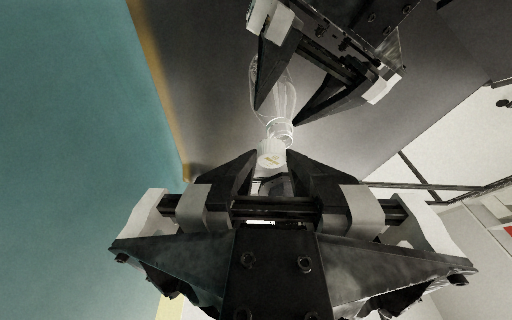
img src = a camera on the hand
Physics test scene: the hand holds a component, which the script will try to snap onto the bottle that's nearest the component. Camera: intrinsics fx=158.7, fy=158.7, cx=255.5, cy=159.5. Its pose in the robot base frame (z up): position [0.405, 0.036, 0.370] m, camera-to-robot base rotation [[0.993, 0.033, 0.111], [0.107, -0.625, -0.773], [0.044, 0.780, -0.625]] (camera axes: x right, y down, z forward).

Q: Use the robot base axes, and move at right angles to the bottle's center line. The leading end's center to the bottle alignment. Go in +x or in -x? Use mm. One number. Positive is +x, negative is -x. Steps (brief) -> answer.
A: Move right ≈ 12.0 mm, along [0.95, 0.32, 0.00]
Move away from the camera ≈ 1.2 mm, along [0.32, -0.95, 0.00]
x: 12.0 × 0.95 + 1.2 × 0.32 = 11.8 mm
So: 11.8
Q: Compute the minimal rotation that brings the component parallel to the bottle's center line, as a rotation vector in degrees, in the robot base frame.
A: [-5, 5, 0]
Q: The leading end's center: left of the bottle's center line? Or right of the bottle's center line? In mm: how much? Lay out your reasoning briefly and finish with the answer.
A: Leading end at (271, 147), bottle at (281, 142)
Gap along the axis ≈ 5.0 mm
Pushed straight on, it lands at (270, 143)
Its miss has a component of 11.2 px left
Scale that way ≈ 0.93 px/mm
Offset = 11.2 / 0.93 = 12.0 mm
So: 12.0 mm left
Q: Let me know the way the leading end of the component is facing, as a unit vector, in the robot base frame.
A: [0.08, 0.09, -0.99]
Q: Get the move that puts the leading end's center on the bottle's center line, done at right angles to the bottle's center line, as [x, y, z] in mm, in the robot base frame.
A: [11.7, 2.7, 0.0]
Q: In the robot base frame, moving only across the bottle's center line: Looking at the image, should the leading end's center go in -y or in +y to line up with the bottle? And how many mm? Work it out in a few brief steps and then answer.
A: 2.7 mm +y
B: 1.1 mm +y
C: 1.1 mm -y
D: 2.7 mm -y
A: Move right ≈ 12.0 mm, along [0.95, 0.32, 0.00]
Move away from the camera ≈ 1.2 mm, along [0.32, -0.95, 0.00]
y: 12.0 × 0.32 + 1.2 × -0.95 = 2.7 mm
So: A
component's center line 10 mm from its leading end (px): (271, 154)
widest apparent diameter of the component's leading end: 29 px
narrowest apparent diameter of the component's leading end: 18 px
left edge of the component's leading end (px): (257, 148)
